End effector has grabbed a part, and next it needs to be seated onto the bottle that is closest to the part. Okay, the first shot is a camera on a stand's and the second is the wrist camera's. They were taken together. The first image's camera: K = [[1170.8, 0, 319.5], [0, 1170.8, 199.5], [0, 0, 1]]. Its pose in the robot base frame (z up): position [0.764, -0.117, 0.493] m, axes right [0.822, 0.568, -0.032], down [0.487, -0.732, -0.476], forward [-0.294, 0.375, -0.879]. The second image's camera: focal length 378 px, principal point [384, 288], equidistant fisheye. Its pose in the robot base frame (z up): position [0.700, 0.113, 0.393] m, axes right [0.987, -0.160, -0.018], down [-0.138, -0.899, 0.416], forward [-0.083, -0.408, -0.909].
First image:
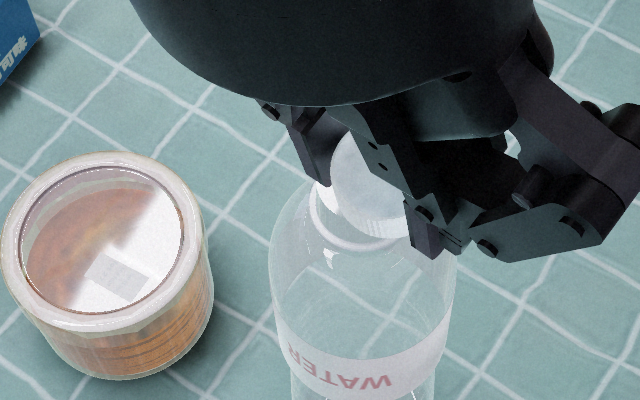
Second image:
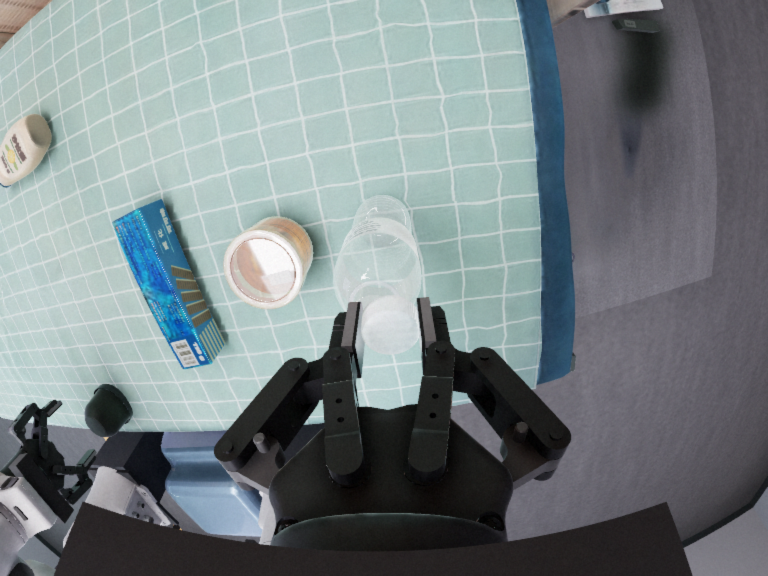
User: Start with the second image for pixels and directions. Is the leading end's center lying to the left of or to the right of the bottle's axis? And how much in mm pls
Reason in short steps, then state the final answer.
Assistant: Leading end at [390, 317], bottle at [374, 316]
Gap along the axis ≈ 4.8 mm
Pushed straight on, it lands at [390, 313]
Its miss has a component of 16.0 px to the right
Scale that way ≈ 1.82 px/mm
Offset = 16.0 / 1.82 = 8.8 mm
=> right, 8.8 mm

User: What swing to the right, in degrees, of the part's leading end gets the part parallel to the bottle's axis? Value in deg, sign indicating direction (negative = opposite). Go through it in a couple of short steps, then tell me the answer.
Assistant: Leading end at [390, 317]
10 mm back along its center line: [390, 329]
If it were straight, that would be at [390, 327]
The difference has a component of 0.4 px to the right
At about 1.94 px/mm, that's 0.4 / 1.94 = 0.2 mm
Its rear end leans asin(0.2 / 10) = 1° that way, so its leading end points to the left
=> +1

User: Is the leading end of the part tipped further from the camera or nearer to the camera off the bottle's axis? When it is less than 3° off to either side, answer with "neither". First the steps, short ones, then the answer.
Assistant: If it were straight, the part would be seen about 29° from end-on
It's seen about 39° from end-on
Its rear end leans 39 - 29 = 10° further from the camera, so its leading end points nearer to the camera
=> nearer

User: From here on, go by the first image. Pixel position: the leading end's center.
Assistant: [390, 185]

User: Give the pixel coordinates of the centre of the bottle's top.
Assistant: [362, 179]

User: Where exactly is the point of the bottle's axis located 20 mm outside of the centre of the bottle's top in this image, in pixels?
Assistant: [362, 141]

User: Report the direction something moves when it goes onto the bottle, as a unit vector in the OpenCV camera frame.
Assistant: [0.03, 0.48, 0.88]

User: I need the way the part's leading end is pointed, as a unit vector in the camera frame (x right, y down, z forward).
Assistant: [0.14, 0.35, 0.93]

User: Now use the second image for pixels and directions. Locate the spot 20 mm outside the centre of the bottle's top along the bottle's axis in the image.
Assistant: [372, 335]

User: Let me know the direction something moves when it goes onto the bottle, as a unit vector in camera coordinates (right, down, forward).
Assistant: [0.02, -0.42, 0.91]

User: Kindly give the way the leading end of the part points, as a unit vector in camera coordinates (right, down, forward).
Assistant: [0.00, -0.56, 0.83]

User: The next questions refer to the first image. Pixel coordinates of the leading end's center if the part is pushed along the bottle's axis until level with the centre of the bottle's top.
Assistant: [390, 194]
